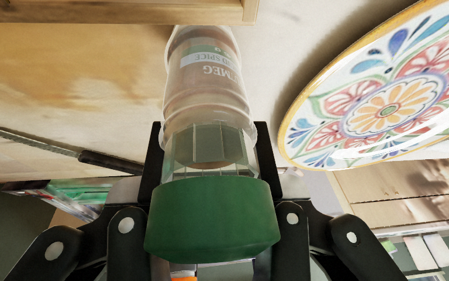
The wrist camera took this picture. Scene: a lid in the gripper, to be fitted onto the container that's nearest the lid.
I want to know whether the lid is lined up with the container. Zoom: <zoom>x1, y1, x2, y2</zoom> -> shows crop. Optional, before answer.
<zoom>100, 91, 290, 281</zoom>
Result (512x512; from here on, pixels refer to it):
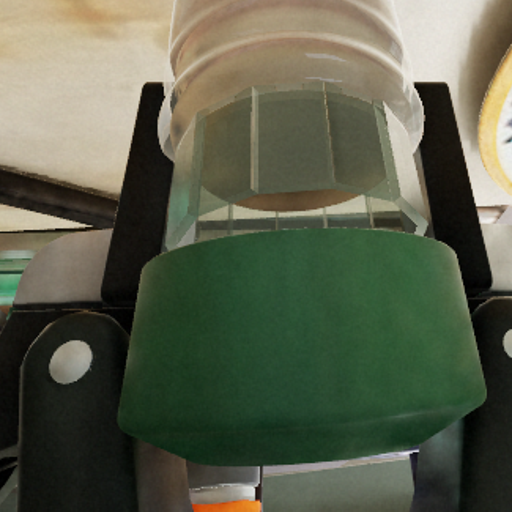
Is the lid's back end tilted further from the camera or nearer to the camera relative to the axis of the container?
Further
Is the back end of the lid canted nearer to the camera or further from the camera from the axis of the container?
Further
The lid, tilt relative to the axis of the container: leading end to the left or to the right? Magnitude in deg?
1° right
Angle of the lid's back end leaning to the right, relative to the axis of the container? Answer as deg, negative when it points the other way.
-1
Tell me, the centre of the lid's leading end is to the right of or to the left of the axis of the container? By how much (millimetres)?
0.2 mm right
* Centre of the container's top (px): (300, 247)
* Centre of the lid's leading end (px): (303, 271)
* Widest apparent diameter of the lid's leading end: 315 px
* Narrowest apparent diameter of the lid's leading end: 70 px
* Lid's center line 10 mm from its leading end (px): (305, 354)
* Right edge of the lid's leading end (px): (451, 263)
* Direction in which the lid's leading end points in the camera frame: [-0.06, -0.88, 0.46]
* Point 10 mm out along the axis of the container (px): (304, 324)
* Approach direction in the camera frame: [-0.09, -0.81, 0.59]
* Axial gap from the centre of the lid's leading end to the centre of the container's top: 3.3 mm
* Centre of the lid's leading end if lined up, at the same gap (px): (301, 271)
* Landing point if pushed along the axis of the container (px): (301, 247)
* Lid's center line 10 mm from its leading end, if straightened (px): (307, 353)
